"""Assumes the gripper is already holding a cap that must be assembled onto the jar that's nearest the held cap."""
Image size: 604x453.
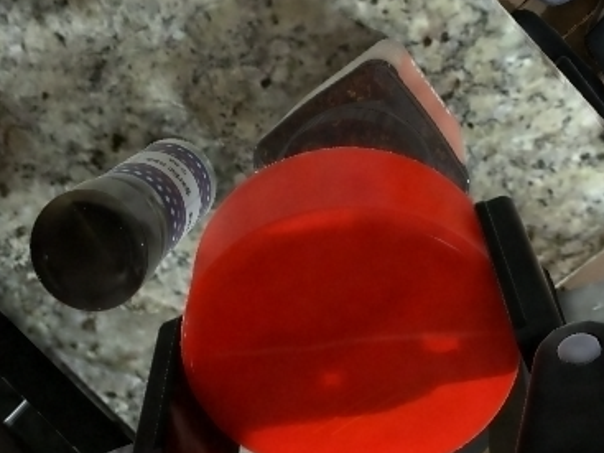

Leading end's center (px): (345, 282)
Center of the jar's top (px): (349, 203)
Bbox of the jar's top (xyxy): [266, 119, 435, 283]
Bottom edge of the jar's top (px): (347, 284)
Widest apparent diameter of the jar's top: 171 px
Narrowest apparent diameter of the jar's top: 163 px
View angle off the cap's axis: 34°
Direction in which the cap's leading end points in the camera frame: [0.03, -0.49, 0.87]
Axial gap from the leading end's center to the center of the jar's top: 94.8 mm
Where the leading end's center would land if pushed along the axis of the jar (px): (377, 166)
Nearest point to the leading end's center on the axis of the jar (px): (301, 336)

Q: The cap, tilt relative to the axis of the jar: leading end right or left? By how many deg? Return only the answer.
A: 7° left

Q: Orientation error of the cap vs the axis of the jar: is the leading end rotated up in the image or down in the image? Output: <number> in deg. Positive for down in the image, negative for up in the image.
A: -13

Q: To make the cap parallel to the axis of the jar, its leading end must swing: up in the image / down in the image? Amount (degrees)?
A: 13° down

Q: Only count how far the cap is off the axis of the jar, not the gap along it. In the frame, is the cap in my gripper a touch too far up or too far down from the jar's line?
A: up

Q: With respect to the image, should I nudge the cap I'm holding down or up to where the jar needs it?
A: down

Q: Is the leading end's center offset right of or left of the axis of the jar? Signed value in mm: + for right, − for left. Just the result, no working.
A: +8.1
